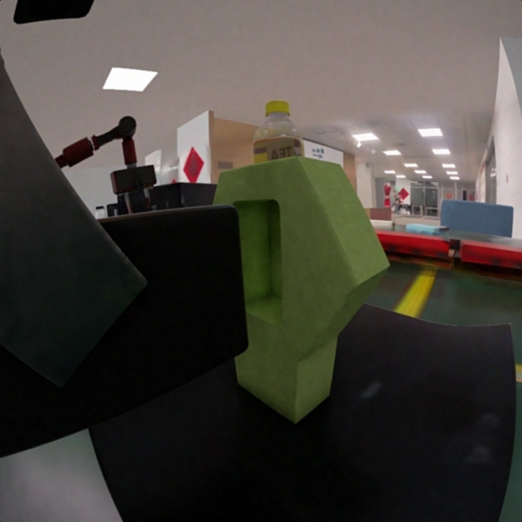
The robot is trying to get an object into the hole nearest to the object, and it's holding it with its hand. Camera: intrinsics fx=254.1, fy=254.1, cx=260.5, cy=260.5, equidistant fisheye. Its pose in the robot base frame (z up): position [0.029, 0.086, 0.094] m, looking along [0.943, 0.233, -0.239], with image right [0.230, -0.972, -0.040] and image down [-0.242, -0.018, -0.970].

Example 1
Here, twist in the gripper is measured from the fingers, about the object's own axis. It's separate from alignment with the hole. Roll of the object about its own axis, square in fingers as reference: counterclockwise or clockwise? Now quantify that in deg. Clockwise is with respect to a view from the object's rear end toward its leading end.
0°
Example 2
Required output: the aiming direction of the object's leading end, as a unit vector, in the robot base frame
[0.87, -0.50, 0.00]
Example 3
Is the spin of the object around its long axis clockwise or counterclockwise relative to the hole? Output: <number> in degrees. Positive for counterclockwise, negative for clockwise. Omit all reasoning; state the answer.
1
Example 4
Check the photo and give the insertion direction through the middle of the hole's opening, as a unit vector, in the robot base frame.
[0.82, -0.57, 0.00]
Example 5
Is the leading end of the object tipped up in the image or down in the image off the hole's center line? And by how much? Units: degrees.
up, 2°
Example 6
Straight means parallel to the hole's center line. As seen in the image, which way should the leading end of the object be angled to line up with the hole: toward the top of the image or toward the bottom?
bottom
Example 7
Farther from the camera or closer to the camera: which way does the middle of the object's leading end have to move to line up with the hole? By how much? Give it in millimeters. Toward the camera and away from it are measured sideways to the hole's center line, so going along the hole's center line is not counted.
farther, 4.6 mm
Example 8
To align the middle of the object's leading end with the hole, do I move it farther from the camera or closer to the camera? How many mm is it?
farther, 4.6 mm
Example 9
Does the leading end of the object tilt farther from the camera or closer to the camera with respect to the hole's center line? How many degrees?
farther, 5°
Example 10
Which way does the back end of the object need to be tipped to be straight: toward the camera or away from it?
The back end needs to be tipped away from the camera.
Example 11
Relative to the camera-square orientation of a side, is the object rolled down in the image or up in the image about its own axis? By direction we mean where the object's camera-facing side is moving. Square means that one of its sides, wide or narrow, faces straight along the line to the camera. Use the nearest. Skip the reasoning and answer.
down
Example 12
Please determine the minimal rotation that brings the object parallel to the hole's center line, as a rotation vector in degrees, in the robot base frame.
[0, 0, -5]
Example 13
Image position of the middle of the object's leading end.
(220, 276)
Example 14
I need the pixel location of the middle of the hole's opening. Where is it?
(255, 262)
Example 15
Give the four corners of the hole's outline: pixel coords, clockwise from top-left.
(231, 201), (279, 198), (282, 328), (238, 308)
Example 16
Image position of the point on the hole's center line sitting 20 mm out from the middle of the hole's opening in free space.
(207, 274)
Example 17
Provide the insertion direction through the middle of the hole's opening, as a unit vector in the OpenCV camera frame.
[0.74, -0.19, 0.64]
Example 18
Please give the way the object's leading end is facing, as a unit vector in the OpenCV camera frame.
[0.68, -0.20, 0.70]
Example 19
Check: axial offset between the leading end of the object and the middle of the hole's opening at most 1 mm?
no
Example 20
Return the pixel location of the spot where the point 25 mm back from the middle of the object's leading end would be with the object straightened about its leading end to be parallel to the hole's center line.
(140, 298)
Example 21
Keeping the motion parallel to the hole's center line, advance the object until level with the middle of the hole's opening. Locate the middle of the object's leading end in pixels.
(264, 264)
